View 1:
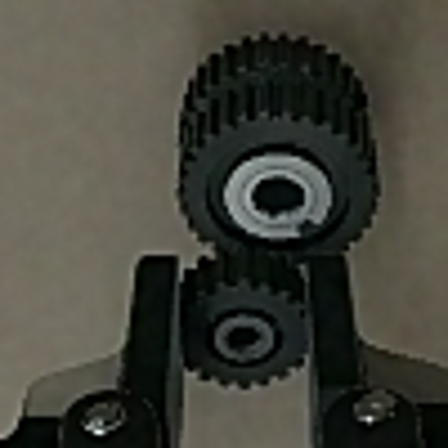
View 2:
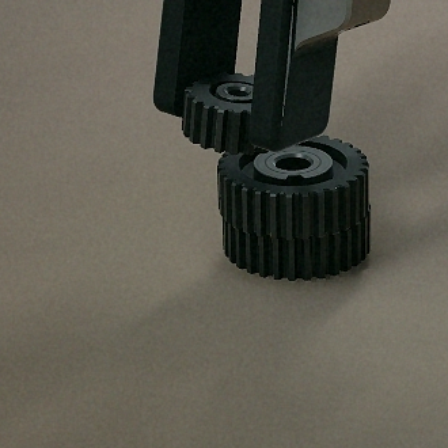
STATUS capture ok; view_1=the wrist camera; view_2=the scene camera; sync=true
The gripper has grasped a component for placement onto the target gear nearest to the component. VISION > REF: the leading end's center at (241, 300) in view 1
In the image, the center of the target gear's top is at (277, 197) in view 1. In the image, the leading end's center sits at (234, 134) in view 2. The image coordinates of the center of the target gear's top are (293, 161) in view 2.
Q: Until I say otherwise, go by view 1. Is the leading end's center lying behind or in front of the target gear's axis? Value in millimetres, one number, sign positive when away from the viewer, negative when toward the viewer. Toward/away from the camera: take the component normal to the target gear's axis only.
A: +13.6
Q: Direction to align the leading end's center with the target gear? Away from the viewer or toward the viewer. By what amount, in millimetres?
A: Toward, 13.6 mm
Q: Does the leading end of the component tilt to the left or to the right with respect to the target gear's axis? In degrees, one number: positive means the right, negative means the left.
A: -4
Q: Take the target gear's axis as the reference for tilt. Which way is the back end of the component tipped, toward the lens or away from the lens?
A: Toward the lens
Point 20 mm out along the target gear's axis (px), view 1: (275, 278)
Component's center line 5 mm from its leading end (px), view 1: (243, 320)
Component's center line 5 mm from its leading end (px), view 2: (236, 112)
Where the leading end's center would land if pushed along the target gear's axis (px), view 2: (235, 177)
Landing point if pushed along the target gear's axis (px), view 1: (244, 260)
